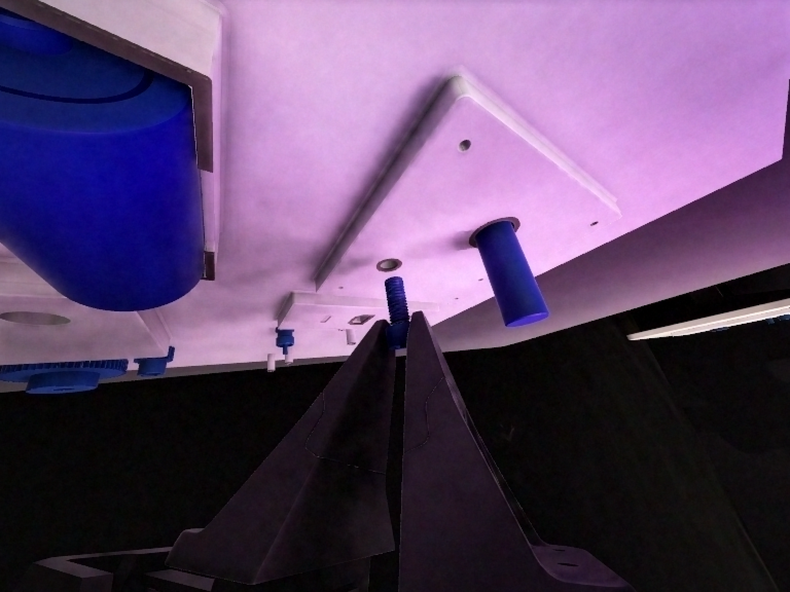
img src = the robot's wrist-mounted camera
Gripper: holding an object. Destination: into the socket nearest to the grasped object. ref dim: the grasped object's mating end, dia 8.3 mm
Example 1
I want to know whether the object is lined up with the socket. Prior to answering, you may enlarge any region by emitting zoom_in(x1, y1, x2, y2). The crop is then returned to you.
zoom_in(300, 180, 470, 350)
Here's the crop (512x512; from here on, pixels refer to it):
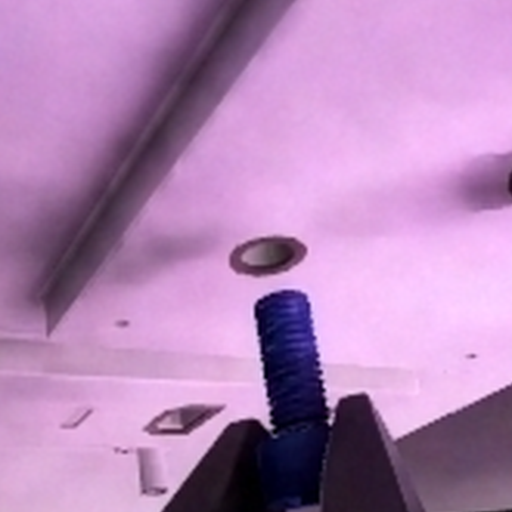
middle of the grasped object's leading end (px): (281,302)
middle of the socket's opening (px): (267,256)
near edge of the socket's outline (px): (265,243)
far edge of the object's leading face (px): (283,313)
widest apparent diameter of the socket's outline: 55 px
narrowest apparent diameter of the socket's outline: 26 px
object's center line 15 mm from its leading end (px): (298,402)
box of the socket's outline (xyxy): [240, 242, 295, 270]
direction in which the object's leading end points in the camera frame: [-0.16, -0.93, 0.34]
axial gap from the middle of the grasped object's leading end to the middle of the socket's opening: 13 mm
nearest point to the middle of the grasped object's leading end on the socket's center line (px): (281,328)
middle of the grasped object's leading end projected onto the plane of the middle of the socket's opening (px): (266,226)

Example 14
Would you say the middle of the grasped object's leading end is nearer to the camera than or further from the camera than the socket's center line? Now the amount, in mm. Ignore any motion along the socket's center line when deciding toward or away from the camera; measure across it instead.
9 mm nearer

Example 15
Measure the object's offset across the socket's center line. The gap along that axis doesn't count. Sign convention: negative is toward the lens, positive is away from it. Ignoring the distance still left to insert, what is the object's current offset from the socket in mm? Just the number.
-9
